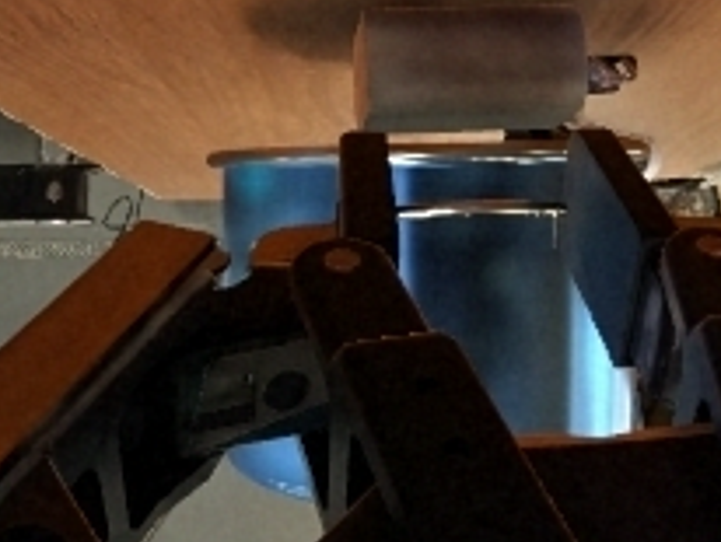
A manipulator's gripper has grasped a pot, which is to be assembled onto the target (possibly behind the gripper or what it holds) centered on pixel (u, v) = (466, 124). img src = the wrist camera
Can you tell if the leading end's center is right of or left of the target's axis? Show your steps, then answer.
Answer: Leading end at [428, 151], target at [466, 124]
Gap along the axis ≈ 5.9 mm
Pushed straight on, it lands at [427, 125]
Its miss has a component of 39.5 px left
Scale that way ≈ 4.52 px/mm
Offset = 39.5 / 4.52 = 8.7 mm
Final answer: Left
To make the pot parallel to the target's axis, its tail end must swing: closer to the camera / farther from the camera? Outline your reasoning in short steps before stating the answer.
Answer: If it were straight, the pot would be seen about 82° from end-on
It's seen about 88° from end-on
Its tail end leans 88 - 82 = 6° farther from the camera, so its leading end points closer to the camera
Final answer: Closer
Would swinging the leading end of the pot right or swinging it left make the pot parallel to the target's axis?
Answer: Left
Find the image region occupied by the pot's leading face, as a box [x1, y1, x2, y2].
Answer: [206, 139, 651, 159]
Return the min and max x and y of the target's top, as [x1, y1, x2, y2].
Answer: [355, 108, 588, 138]
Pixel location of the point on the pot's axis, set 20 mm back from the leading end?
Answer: [429, 242]
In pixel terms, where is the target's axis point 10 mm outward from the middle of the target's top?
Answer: [469, 169]
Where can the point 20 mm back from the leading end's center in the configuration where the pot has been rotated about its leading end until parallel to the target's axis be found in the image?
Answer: [432, 242]
